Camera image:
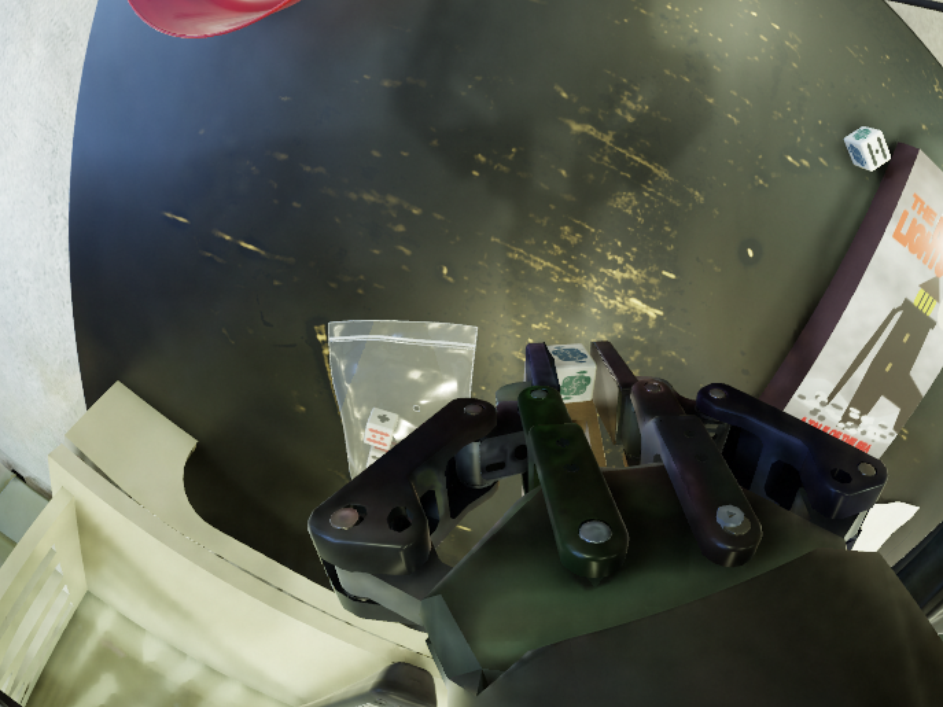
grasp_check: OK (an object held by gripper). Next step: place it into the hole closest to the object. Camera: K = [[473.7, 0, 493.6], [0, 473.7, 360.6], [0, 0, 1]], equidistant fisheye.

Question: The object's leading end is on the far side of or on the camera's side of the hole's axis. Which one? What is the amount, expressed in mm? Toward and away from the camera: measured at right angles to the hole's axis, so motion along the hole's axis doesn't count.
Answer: Camera's side, 4.3 mm
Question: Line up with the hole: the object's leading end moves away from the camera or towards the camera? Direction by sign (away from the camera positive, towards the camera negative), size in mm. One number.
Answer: +4.3
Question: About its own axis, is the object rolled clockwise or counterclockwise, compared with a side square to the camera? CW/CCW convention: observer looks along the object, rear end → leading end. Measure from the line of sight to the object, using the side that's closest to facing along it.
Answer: Counterclockwise
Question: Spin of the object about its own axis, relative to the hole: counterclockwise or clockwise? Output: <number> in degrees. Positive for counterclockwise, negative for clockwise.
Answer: +13
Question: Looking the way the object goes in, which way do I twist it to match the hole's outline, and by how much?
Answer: Clockwise, 13°
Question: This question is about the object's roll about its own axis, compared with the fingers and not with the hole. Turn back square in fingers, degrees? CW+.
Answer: +8°
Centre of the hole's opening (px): (564, 434)
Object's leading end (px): (565, 391)
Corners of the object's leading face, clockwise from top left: (539, 380), (578, 377), (592, 401), (550, 406)
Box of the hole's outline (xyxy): [539, 418, 591, 452]
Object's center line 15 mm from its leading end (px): (570, 356)
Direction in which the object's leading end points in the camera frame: [-0.03, 0.85, 0.52]
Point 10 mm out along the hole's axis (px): (567, 415)
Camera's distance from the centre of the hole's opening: 19.4 cm
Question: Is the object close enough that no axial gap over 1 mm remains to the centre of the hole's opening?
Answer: No
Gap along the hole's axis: 24.4 mm
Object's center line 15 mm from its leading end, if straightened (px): (569, 356)
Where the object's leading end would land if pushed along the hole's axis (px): (558, 440)
